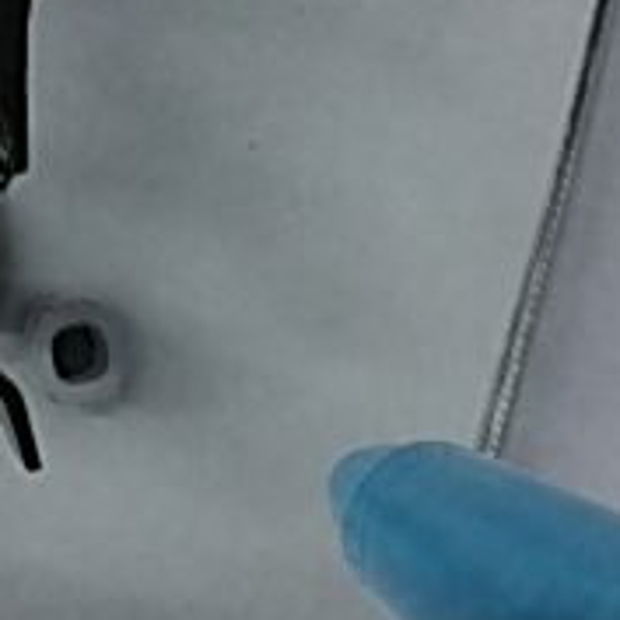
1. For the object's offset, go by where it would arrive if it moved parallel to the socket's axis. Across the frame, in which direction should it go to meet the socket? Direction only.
left
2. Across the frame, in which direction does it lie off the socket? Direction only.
right
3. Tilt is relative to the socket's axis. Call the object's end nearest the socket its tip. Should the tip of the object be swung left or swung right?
It should be swung left.
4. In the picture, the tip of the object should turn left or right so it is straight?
left
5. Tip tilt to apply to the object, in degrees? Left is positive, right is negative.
+10°
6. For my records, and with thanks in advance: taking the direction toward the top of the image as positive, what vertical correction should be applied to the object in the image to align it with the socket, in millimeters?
+7.5 mm
